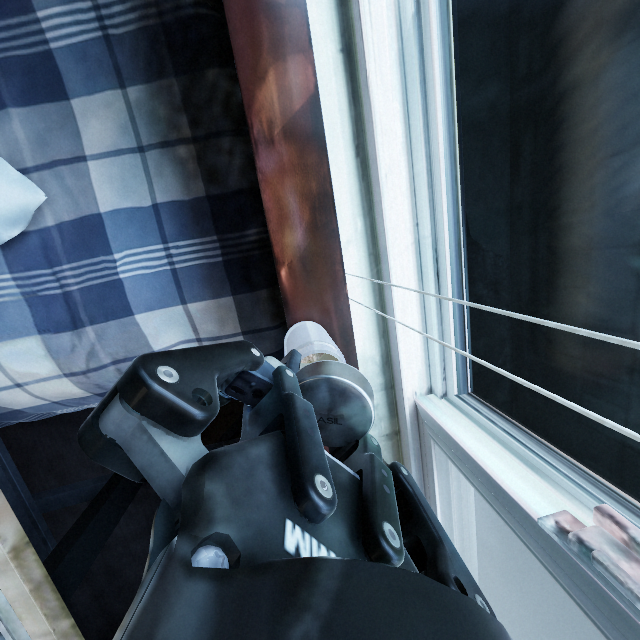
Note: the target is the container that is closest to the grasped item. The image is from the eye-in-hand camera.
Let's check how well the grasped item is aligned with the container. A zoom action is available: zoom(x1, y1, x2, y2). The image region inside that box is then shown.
zoom(240, 300, 420, 480)
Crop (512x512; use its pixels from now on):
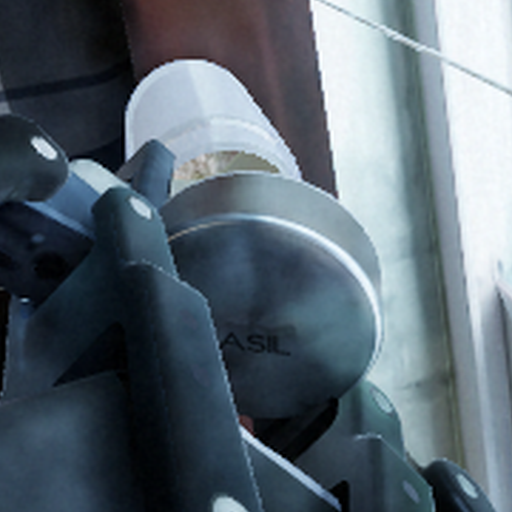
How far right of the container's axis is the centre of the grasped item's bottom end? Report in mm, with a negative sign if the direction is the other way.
3.1
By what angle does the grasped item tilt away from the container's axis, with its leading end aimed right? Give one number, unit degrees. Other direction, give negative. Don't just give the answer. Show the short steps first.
Leading end at (258, 272)
10 mm back along its center line: (252, 311)
If it were straight, that would be at (269, 299)
The difference has a component of 19.6 px left
At about 5.87 px/mm, that's 19.6 / 5.87 = 3.3 mm
Its rear end leans asin(3.3 / 10) = 19° that way, so its leading end points right
So: 19
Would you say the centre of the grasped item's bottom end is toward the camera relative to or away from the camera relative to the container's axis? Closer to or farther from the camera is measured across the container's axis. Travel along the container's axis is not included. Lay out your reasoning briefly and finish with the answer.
Leading end at (258, 272), container at (224, 222)
Gap along the axis ≈ 31.9 mm
Pushed straight on, it lands at (233, 205)
Its miss has a component of 13.1 px toward the camera
Scale that way ≈ 4.13 px/mm
Offset = 13.1 / 4.13 = 3.2 mm
So: Toward
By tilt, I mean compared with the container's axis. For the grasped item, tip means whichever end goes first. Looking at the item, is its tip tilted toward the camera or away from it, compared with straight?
toward
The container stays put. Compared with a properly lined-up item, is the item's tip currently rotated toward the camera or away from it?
The tip is rotated 8° toward the camera.
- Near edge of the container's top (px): (197, 145)
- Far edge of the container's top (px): (250, 295)
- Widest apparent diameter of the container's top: 171 px
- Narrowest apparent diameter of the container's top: 156 px
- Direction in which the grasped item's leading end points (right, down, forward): [0.14, -0.41, 0.90]
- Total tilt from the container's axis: 21°
